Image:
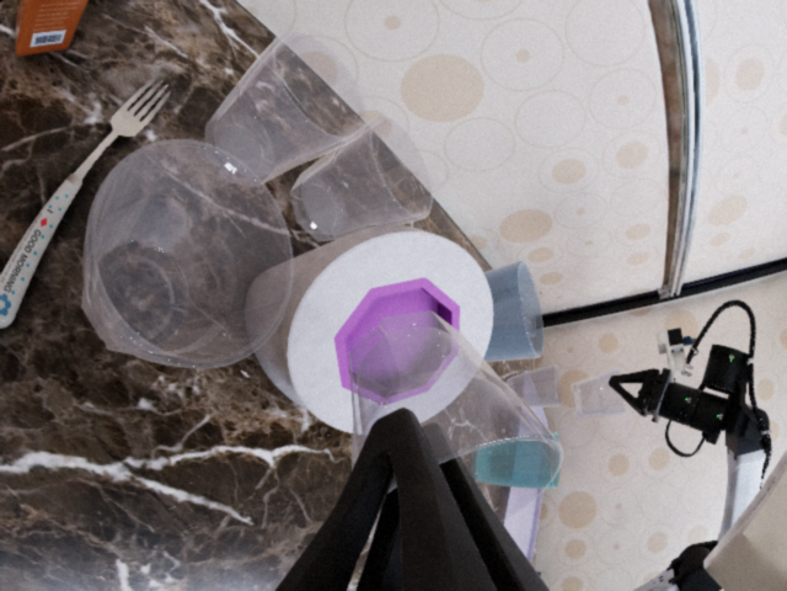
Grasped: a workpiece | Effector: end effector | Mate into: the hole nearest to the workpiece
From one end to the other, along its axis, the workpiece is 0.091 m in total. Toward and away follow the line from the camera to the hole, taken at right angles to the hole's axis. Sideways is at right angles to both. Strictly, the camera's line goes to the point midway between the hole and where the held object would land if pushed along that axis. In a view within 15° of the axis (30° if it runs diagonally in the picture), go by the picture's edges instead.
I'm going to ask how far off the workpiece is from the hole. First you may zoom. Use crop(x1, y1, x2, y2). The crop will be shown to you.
crop(260, 190, 570, 500)
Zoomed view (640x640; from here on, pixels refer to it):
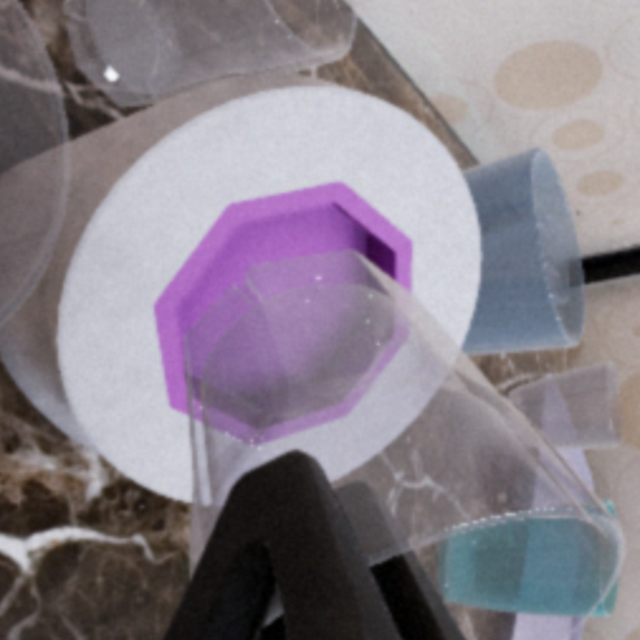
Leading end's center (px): (302, 352)
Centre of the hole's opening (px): (294, 322)
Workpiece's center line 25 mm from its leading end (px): (329, 416)
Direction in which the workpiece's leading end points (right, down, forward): [-0.23, -0.48, 0.85]
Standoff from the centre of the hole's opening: 0.0124 m
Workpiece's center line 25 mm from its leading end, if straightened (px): (346, 400)
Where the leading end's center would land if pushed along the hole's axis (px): (284, 331)
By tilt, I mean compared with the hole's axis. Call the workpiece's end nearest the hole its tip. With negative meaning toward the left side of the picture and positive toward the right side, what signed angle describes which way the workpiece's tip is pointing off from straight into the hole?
+13°
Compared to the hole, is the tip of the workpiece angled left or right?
Right.
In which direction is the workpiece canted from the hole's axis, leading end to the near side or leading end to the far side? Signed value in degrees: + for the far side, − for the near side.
-1
